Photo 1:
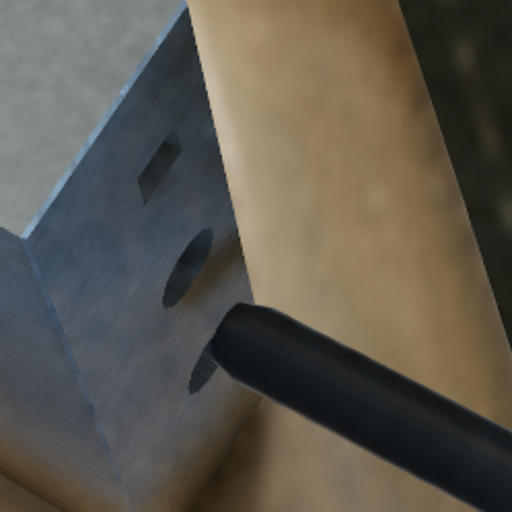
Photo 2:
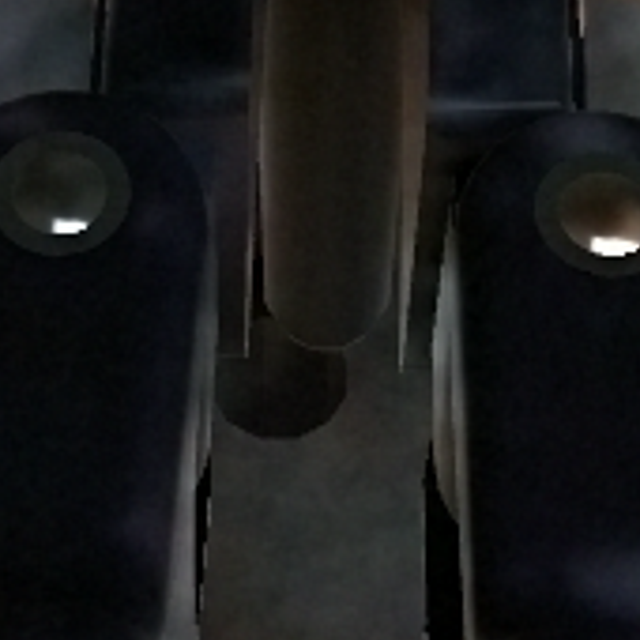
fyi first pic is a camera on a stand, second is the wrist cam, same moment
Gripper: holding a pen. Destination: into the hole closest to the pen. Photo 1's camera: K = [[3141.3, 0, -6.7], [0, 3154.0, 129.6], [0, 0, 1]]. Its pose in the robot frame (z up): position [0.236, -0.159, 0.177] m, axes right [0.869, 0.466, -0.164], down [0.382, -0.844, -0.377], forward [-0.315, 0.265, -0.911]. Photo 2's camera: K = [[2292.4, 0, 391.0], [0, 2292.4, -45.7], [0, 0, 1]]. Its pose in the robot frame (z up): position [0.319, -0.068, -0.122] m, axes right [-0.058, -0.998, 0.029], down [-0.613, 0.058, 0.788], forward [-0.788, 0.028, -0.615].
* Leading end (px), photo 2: (326, 304)
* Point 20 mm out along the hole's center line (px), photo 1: (314, 340)
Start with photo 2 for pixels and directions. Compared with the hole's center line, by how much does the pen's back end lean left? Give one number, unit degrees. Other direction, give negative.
0
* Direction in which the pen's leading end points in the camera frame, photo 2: [-0.04, 0.51, 0.86]
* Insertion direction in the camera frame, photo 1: [-0.82, -0.46, 0.34]
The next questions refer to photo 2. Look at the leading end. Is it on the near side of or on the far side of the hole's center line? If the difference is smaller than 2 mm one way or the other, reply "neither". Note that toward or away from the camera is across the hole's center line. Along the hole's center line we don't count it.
Far side
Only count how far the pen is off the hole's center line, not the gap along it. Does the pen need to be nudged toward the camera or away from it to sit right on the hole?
Toward it
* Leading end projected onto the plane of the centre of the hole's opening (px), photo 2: (324, 352)
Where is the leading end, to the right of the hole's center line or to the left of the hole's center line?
Right
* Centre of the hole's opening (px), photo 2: (278, 376)
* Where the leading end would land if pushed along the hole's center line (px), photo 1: (173, 299)
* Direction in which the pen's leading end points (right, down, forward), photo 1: [-0.80, -0.40, 0.45]
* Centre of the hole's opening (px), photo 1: (187, 268)
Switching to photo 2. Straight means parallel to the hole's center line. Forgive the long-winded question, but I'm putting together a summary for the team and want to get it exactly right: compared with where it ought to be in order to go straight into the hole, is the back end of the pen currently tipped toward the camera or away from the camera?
Toward
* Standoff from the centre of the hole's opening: 8.9 mm
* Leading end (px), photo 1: (229, 331)
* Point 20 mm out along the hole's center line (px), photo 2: (279, 264)
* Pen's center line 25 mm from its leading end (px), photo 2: (330, 184)
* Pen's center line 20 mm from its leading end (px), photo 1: (355, 398)
